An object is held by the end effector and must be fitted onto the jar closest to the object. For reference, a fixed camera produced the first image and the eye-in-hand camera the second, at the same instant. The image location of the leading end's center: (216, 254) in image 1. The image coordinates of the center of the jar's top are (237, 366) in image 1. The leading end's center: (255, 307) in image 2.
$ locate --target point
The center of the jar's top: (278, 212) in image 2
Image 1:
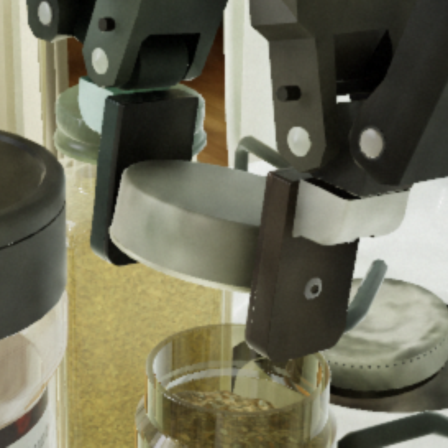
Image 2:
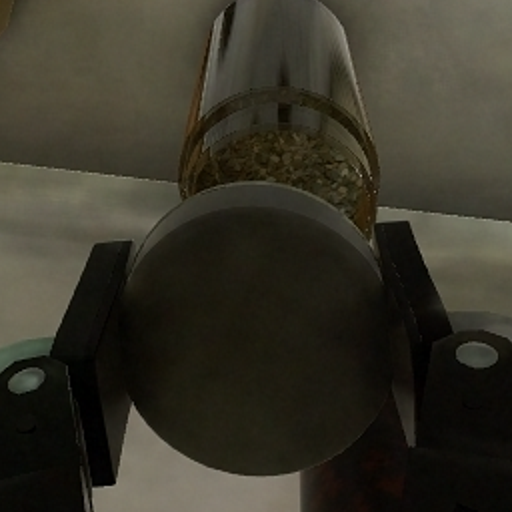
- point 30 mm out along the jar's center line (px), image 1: (241, 236)
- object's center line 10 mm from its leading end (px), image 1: (226, 208)
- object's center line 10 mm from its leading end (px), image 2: (255, 335)
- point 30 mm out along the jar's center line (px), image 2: (279, 310)
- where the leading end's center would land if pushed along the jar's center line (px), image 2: (258, 226)
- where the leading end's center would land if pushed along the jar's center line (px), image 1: (213, 362)

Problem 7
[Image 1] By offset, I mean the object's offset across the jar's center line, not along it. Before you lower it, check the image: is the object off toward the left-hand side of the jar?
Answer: Yes

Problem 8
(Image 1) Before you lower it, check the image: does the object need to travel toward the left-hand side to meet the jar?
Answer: No

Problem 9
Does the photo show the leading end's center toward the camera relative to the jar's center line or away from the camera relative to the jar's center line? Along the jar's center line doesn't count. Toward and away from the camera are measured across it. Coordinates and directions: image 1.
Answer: away

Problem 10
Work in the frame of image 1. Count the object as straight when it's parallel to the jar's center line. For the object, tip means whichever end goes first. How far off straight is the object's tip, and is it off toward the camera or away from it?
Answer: 8°, toward the camera

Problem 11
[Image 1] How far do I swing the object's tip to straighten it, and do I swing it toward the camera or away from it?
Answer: 8°, away from the camera

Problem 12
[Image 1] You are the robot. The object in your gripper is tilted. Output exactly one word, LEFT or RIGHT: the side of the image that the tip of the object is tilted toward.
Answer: LEFT

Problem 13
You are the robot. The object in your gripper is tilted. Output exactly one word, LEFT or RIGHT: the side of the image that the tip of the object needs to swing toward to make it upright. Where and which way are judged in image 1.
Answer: RIGHT

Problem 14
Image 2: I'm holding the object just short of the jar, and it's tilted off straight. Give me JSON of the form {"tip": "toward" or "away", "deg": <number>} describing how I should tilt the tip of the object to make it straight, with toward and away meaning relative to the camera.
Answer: {"tip": "toward", "deg": 13}

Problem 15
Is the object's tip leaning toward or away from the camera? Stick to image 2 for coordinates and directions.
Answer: It's leaning away from the camera.

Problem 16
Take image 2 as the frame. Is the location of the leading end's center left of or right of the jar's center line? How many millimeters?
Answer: left, 4.0 mm

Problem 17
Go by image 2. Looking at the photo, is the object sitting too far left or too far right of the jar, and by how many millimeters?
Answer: Too far left, 4.0 mm
